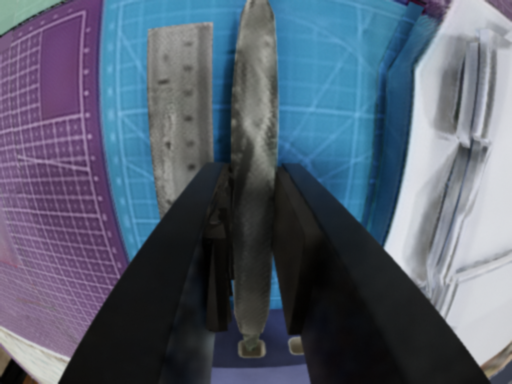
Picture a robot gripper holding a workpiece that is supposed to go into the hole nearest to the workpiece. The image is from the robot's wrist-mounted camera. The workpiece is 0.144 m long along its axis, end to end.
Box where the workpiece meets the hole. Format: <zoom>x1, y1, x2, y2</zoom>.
<zoom>200, 270, 300, 370</zoom>
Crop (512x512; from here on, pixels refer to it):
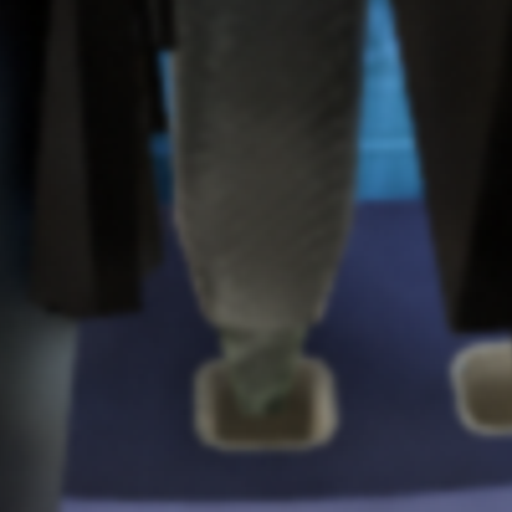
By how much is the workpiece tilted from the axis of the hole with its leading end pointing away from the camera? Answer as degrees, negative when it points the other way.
-7.1
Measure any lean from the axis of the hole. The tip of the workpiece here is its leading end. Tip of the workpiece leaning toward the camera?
Yes
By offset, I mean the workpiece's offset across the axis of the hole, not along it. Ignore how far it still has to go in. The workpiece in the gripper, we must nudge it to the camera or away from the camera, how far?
Away from the camera, 5 mm.
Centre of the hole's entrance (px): (264, 401)
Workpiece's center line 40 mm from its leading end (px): (264, 93)
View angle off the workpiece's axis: 37.1 degrees
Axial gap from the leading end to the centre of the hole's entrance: 5 mm
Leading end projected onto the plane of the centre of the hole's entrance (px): (261, 439)
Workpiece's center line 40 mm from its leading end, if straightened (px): (261, 138)
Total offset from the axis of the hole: 5 mm
